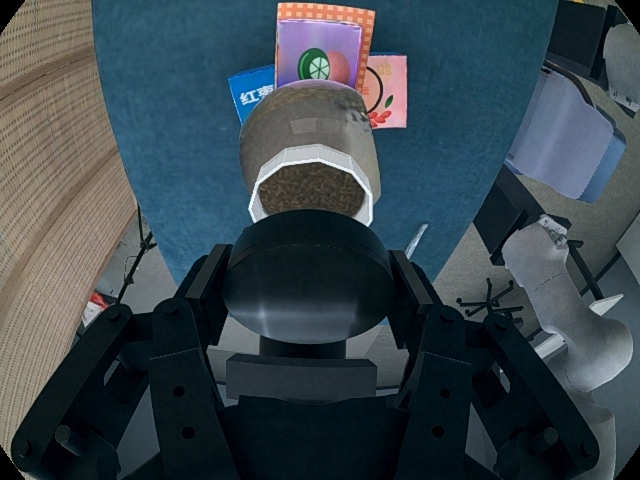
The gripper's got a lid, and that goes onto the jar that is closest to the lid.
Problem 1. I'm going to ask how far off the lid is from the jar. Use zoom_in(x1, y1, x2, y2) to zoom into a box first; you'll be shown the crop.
zoom_in(190, 90, 460, 360)
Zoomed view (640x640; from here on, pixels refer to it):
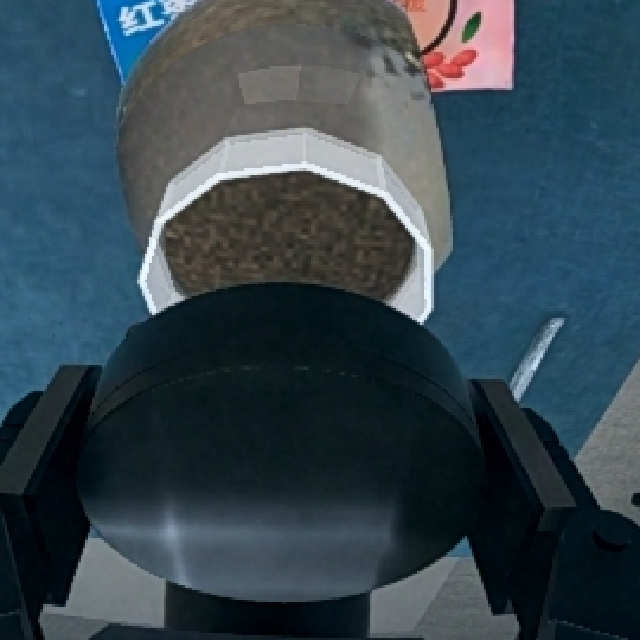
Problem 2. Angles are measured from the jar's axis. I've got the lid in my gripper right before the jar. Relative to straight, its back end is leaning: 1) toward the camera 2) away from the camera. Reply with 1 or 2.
1
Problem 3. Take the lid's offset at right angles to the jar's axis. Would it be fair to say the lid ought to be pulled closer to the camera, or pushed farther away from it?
pulled
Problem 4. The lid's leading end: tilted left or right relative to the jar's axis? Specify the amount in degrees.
1° left
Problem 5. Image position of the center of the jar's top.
[286, 294]
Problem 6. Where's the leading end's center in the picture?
[282, 434]
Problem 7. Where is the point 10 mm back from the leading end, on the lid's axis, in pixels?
[281, 481]
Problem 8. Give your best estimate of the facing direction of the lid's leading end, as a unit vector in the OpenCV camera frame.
[-0.02, -0.67, 0.74]
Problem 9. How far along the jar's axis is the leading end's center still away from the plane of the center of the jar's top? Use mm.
27.7 mm
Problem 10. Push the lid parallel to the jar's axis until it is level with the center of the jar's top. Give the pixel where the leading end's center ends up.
[285, 324]
